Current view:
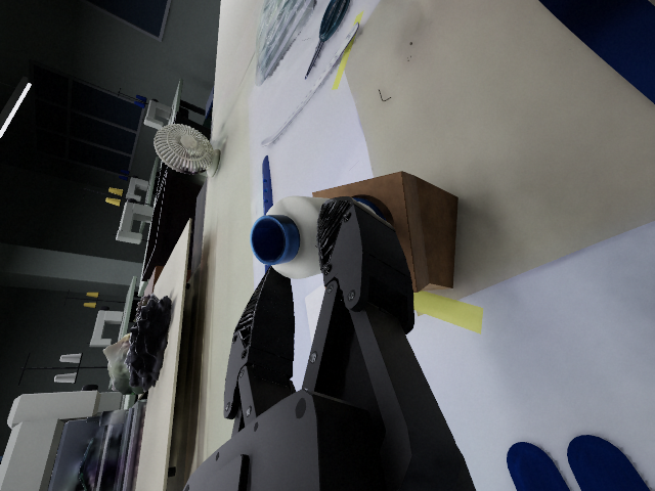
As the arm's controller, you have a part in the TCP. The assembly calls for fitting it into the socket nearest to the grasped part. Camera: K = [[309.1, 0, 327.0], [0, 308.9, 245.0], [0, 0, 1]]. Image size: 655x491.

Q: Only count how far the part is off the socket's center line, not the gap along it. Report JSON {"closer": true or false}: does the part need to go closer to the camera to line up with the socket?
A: {"closer": true}
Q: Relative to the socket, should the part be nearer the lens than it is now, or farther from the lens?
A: Nearer
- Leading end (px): (356, 231)
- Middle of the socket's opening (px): (360, 230)
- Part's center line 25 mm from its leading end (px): (342, 233)
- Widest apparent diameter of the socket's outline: 71 px
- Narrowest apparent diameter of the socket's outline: 64 px
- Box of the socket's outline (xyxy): [330, 194, 395, 265]
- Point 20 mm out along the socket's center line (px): (350, 231)
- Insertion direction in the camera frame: [0.53, -0.08, 0.85]
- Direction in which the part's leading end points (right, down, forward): [0.53, -0.09, 0.84]
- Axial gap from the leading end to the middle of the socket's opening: 3 mm
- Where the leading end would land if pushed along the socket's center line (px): (357, 231)
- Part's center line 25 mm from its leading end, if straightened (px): (342, 233)
